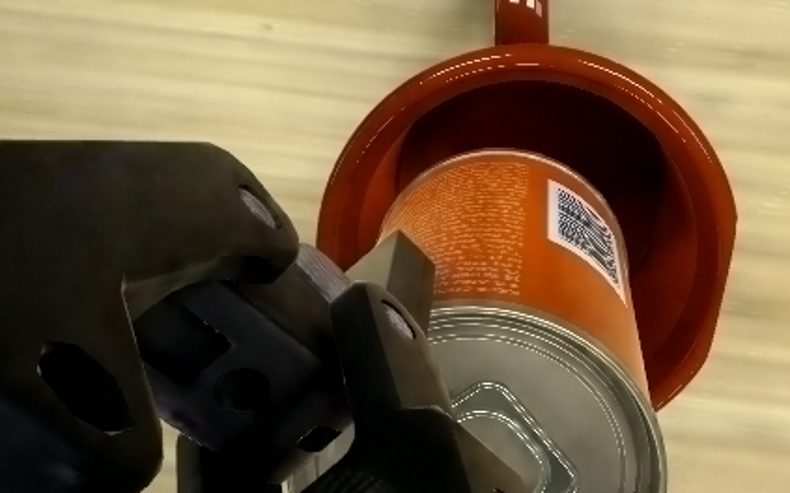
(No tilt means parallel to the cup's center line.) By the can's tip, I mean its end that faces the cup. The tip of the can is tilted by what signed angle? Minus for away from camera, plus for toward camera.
+4°
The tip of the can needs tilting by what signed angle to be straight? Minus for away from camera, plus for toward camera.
-4°
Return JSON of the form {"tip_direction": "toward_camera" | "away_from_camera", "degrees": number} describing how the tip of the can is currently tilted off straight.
{"tip_direction": "toward_camera", "degrees": 4}
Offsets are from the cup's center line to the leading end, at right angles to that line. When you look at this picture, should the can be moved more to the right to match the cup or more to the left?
right
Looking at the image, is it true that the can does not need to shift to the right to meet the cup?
No
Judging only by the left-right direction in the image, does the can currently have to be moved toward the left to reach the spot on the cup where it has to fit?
No
